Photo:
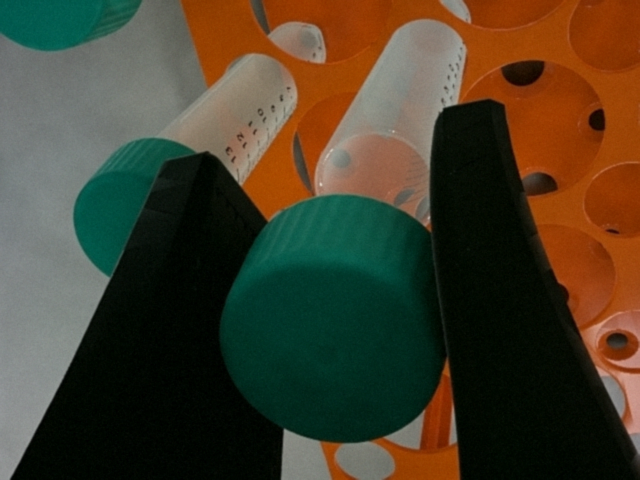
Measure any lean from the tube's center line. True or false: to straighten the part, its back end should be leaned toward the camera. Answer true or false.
false
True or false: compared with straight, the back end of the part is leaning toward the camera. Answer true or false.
true
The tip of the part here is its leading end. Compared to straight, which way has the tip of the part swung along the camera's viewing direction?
Away from the camera
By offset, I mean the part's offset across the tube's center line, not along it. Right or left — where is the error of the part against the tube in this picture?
Right
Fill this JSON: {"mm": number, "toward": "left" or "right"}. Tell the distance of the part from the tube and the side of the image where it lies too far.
{"mm": 0.9, "toward": "right"}
